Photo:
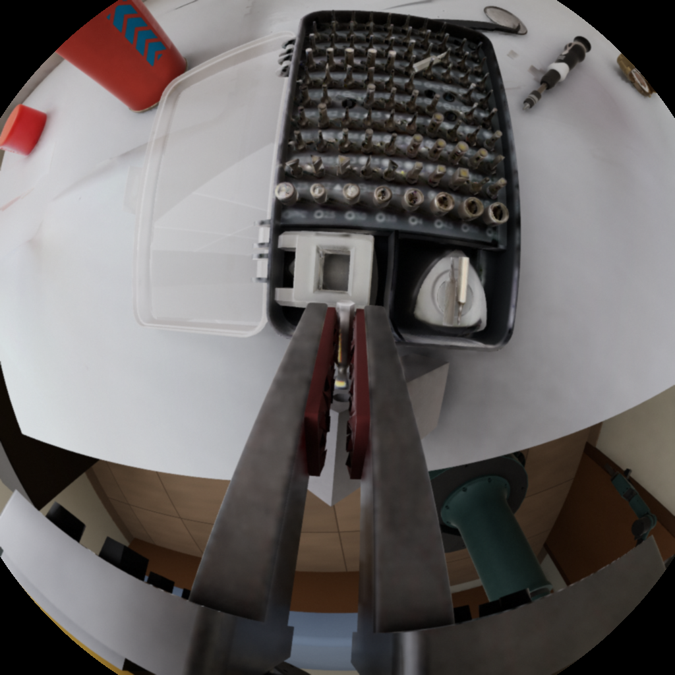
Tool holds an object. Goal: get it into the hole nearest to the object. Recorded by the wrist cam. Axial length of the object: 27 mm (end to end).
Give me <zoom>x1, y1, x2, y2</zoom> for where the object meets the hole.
<zoom>250, 280, 420, 450</zoom>
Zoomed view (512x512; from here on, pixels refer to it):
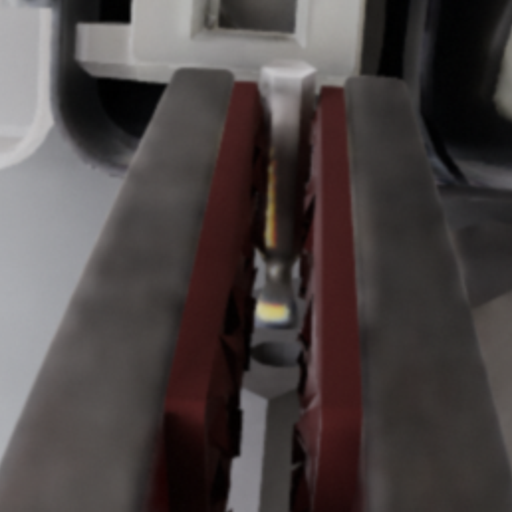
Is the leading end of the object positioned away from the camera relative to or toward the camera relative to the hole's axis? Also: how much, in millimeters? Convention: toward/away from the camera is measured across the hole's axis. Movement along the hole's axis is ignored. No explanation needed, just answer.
Toward, 0.4 mm
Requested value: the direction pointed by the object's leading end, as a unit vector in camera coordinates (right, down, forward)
[-0.03, 0.88, 0.48]
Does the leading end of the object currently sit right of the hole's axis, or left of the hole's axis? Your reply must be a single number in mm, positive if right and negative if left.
-0.6
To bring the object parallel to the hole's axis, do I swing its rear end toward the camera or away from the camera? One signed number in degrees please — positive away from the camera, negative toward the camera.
17
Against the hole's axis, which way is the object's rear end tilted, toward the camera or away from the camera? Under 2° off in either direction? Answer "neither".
Toward
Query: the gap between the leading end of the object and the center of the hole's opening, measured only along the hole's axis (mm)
3.1 mm
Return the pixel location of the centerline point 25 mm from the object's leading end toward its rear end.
[288, 92]
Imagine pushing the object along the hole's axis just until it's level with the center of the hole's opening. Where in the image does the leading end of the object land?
[273, 355]
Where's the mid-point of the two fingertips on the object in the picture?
[285, 164]
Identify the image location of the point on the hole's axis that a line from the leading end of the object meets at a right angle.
[282, 325]
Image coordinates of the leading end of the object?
[276, 326]
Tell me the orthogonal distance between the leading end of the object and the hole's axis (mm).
0.7 mm
